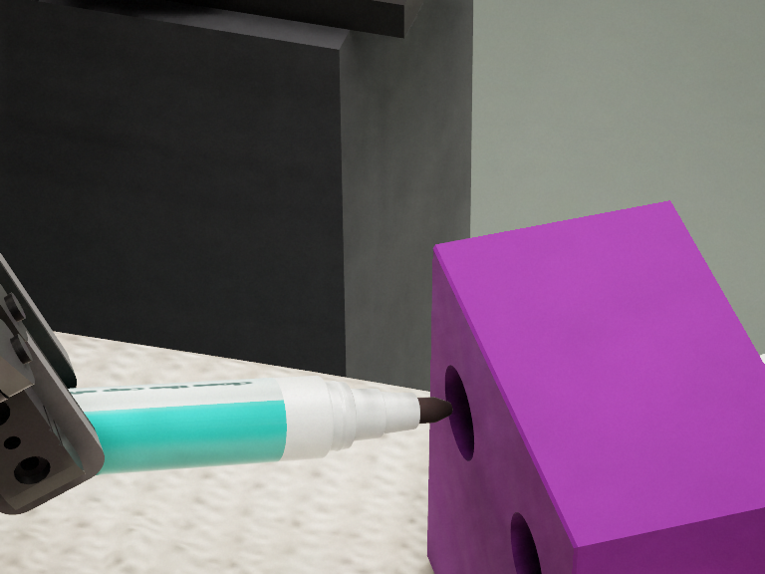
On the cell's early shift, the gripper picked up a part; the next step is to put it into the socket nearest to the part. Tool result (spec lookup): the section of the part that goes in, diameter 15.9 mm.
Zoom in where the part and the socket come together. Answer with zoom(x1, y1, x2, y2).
zoom(170, 244, 500, 574)
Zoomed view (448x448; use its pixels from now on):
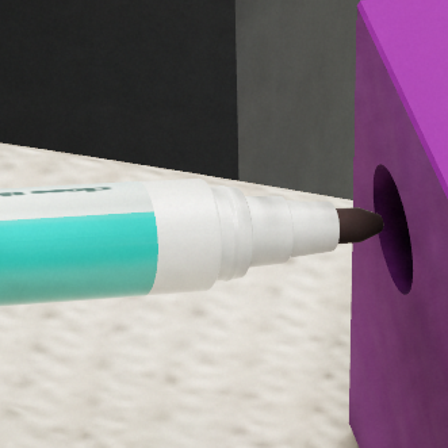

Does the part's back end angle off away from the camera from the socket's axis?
no

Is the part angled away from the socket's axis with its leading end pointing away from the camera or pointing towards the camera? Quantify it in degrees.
8° away
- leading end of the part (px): (381, 223)
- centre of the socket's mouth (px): (392, 229)
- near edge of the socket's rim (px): (408, 226)
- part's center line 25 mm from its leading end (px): (215, 233)
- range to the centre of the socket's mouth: 56.5 cm
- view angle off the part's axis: 69°
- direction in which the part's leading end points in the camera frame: [0.94, -0.04, 0.34]
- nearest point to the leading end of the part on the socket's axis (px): (381, 231)
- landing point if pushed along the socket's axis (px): (393, 221)
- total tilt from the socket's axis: 11°
